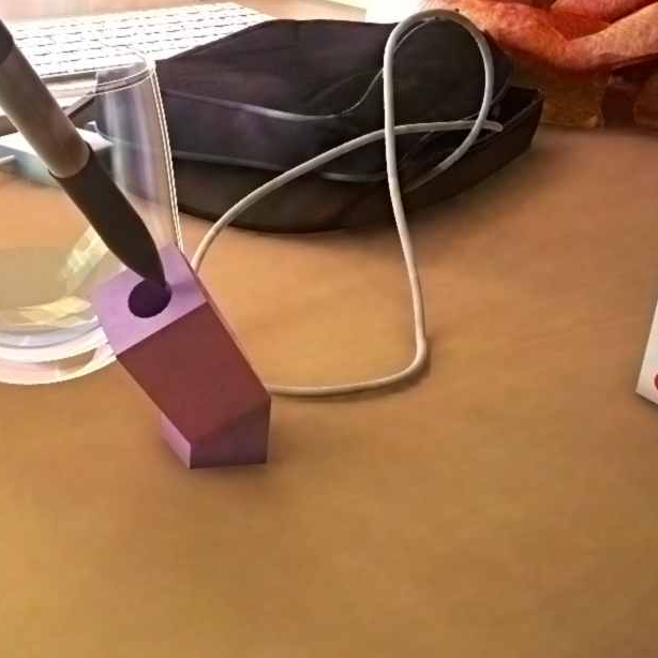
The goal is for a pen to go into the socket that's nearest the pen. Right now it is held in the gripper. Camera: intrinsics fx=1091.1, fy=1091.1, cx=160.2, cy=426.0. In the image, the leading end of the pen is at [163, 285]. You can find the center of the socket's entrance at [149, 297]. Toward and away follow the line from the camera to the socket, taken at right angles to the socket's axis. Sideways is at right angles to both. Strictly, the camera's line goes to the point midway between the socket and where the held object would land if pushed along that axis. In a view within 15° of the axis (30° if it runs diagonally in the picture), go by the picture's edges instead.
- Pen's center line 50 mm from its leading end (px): [70, 160]
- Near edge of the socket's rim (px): [160, 312]
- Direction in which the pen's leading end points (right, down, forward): [0.37, 0.39, 0.84]
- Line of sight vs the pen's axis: 38°
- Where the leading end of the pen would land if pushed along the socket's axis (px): [166, 289]
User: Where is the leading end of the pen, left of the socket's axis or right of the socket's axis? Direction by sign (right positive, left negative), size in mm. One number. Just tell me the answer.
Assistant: 4
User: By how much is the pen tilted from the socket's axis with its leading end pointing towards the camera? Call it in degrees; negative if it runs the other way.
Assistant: -2
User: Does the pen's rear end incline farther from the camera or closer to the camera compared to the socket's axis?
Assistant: Closer
